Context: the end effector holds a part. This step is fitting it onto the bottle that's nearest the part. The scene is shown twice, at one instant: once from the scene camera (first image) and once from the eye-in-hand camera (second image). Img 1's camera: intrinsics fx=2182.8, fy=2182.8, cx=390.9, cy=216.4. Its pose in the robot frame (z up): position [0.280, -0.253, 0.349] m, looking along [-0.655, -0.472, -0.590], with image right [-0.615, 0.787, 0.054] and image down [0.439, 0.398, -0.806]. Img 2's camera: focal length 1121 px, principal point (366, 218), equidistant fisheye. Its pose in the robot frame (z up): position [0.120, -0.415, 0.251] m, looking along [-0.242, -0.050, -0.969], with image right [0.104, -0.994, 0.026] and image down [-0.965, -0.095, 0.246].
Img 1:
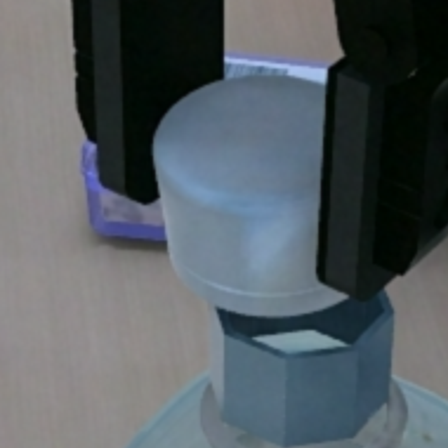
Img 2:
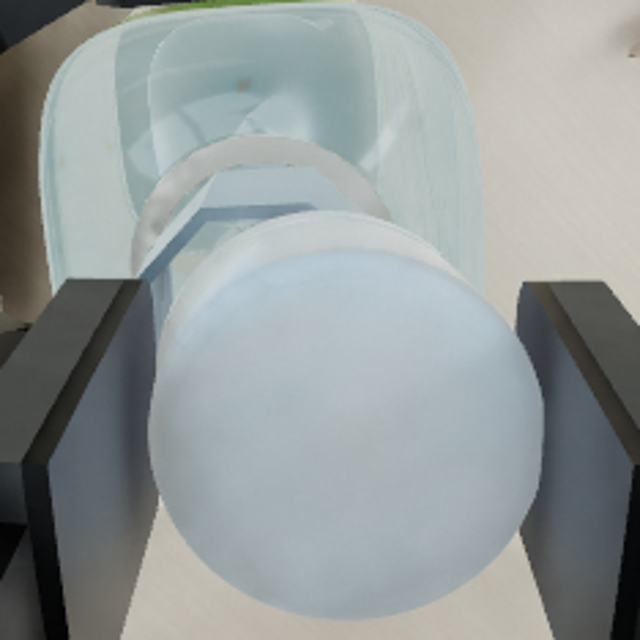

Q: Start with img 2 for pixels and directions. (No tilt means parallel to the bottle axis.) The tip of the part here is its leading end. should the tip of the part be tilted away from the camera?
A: no

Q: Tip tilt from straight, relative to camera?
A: 5.4° away from the camera.

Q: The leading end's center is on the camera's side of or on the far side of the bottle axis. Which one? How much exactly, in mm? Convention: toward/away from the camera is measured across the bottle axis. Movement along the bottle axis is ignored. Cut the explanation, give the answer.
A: Far side, 2 mm

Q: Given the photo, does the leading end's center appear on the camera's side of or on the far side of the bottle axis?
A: Far side

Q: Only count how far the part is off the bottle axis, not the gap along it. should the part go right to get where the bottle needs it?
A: no

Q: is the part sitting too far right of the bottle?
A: yes
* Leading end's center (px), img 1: (277, 244)
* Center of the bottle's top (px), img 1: (302, 301)
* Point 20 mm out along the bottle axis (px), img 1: (306, 191)
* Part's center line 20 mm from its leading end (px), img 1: (272, 138)
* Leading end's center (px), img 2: (326, 378)
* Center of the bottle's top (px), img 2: (262, 331)
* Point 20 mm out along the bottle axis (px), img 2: (247, 415)
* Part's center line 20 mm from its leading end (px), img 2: (326, 454)
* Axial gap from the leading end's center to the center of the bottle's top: 6 mm
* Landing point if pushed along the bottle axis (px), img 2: (327, 354)
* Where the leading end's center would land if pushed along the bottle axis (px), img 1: (276, 277)

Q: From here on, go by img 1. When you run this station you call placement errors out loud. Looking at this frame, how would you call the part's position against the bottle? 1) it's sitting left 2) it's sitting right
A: 1
